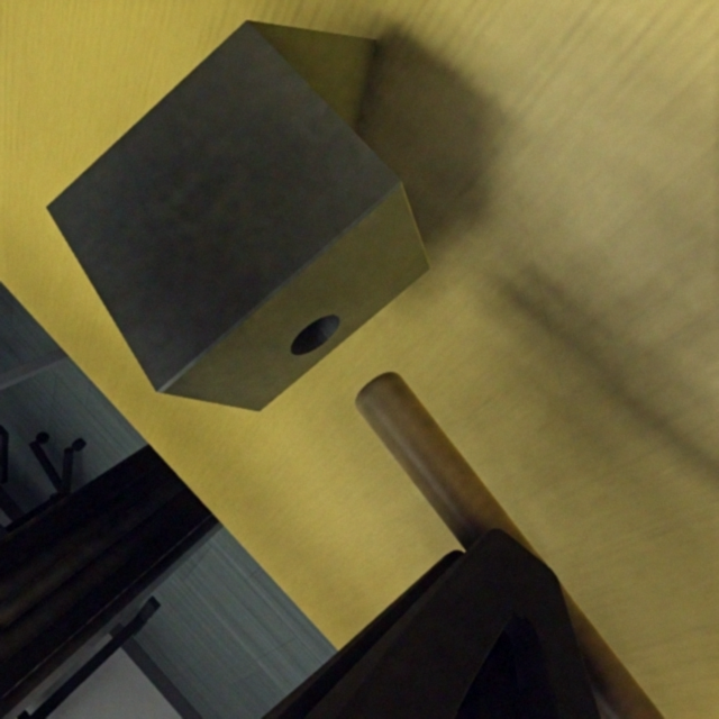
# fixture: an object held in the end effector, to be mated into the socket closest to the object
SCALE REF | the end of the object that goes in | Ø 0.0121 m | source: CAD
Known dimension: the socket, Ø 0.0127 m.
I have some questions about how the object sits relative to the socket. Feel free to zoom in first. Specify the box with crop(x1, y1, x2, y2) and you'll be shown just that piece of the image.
crop(210, 290, 490, 570)
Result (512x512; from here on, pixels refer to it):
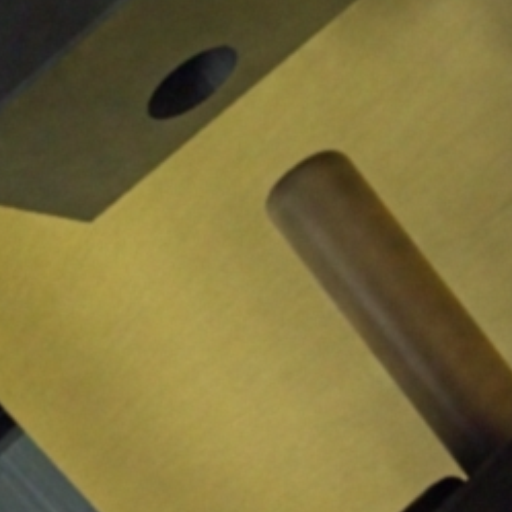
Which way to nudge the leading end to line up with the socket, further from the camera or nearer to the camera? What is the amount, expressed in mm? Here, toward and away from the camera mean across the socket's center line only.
Nearer, 6.4 mm
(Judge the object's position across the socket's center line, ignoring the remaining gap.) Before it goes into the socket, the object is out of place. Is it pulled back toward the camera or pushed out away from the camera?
Pushed out
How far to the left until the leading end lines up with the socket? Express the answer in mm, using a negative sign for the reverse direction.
3.3
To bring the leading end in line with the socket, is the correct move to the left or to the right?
Left
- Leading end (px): [298, 174]
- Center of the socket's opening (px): [193, 83]
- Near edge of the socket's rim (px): [178, 66]
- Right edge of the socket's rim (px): [236, 50]
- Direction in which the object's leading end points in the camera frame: [-0.59, -0.75, 0.31]
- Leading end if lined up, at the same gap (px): [266, 180]
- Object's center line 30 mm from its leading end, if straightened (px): [461, 383]
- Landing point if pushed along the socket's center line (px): [227, 83]
